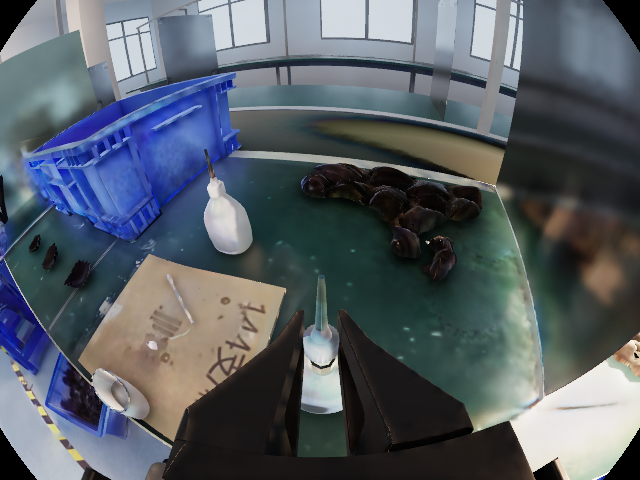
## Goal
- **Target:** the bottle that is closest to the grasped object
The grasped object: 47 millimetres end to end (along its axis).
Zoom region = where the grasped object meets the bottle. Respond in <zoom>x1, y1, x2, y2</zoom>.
<zoom>250, 280, 370, 400</zoom>
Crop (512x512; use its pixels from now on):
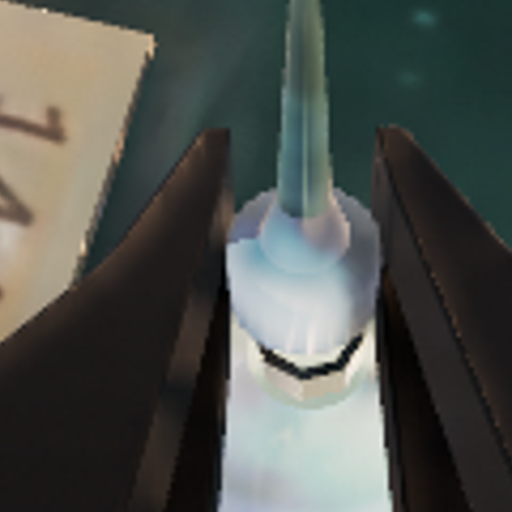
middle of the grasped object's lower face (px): x=303, y=291
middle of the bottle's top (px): x=308, y=328
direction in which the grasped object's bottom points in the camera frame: [0.00, 0.81, 0.59]
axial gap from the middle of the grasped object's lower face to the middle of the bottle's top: 3 mm
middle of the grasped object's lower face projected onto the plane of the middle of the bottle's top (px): x=304, y=301
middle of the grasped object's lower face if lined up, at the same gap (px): x=308, y=318
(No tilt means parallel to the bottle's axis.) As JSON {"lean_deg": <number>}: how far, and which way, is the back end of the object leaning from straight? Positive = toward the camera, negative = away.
{"lean_deg": -8}
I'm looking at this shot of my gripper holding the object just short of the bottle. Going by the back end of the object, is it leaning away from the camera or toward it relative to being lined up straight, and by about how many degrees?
Away from the camera, 8°
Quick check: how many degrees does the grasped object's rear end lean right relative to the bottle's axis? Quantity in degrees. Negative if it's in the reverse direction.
2
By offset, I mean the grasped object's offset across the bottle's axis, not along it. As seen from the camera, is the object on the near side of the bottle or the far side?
far
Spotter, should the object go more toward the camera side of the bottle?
Yes
